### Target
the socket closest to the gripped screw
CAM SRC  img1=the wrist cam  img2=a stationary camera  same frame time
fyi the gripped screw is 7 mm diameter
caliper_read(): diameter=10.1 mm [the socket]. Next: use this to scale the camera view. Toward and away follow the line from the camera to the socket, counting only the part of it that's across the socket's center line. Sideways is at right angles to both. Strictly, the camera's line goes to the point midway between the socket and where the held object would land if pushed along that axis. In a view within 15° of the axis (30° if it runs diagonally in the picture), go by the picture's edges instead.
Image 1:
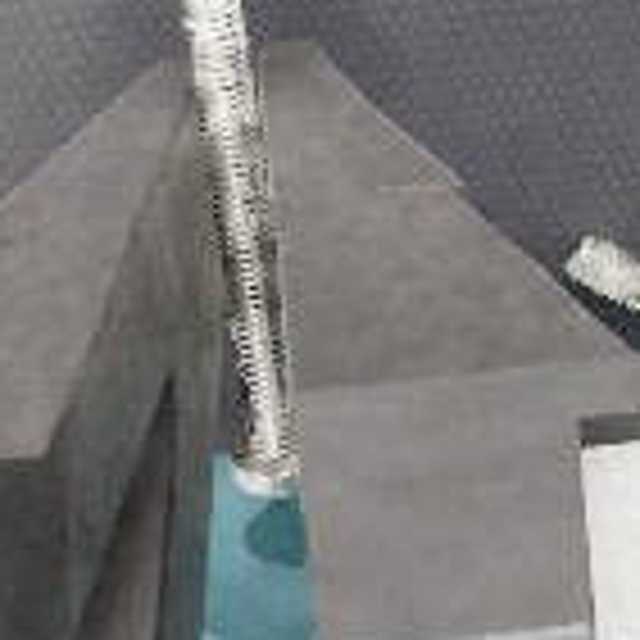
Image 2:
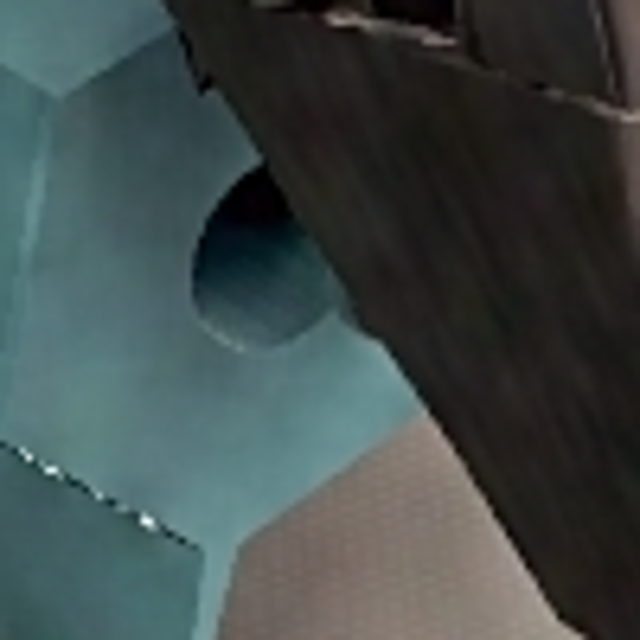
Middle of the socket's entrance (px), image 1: [312, 528]
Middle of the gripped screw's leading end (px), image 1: [283, 481]
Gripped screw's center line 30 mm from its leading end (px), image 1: [225, 99]
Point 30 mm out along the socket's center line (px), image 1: [253, 145]
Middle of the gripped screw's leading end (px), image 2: [371, 252]
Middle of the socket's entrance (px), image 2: [280, 251]
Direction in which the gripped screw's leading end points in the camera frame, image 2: [-0.60, -0.33, 0.73]
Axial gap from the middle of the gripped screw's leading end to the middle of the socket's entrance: 5 mm
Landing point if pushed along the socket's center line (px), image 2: [304, 212]
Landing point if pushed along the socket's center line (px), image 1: [292, 542]
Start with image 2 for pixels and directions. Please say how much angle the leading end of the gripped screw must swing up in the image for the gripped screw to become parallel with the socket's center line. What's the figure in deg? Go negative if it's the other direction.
2.1
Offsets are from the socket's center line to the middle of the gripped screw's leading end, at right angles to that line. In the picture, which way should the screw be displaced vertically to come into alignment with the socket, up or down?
Down
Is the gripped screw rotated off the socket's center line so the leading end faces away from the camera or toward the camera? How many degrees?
Away, 2.5°
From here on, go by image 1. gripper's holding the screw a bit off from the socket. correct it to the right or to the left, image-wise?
to the right
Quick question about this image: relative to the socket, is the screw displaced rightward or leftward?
It's displaced leftward.
